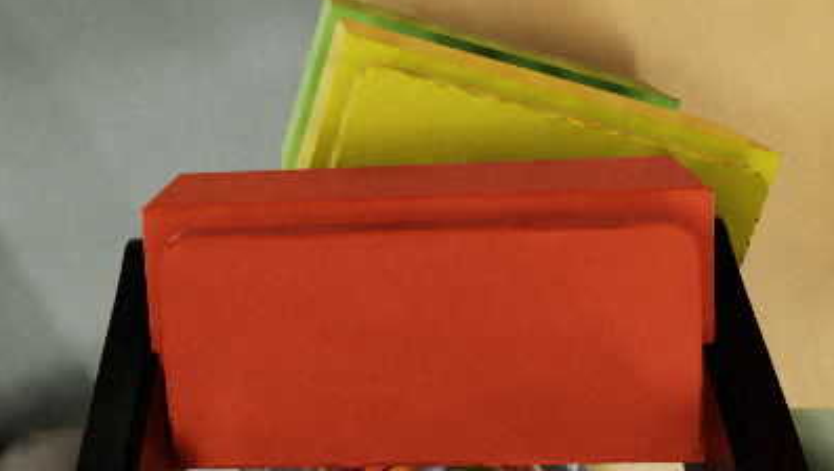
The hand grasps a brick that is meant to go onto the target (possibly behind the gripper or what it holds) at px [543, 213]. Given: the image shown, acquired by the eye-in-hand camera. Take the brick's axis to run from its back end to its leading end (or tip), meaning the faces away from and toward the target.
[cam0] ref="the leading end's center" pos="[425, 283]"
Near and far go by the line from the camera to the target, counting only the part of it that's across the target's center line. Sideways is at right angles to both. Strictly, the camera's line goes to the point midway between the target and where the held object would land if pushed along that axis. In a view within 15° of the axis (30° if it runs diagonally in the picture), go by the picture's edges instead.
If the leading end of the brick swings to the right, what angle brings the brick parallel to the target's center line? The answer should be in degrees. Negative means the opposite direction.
-5

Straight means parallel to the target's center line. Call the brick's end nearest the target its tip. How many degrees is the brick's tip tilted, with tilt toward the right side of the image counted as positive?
5°

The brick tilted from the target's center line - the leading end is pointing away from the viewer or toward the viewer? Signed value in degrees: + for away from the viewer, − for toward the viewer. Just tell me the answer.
+6

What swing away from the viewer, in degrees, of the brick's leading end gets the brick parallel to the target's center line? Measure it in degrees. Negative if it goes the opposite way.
-6

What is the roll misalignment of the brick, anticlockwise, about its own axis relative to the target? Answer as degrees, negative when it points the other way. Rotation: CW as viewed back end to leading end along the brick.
+19
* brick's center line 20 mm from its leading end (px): [426, 338]
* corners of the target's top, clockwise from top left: [362, 60], [777, 175], [711, 355], [306, 251]
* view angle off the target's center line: 22°
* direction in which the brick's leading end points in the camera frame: [0.08, -0.13, 0.99]
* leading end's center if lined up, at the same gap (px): [553, 226]
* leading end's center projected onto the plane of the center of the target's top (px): [419, 268]
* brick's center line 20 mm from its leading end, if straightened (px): [450, 347]
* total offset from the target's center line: 18 mm
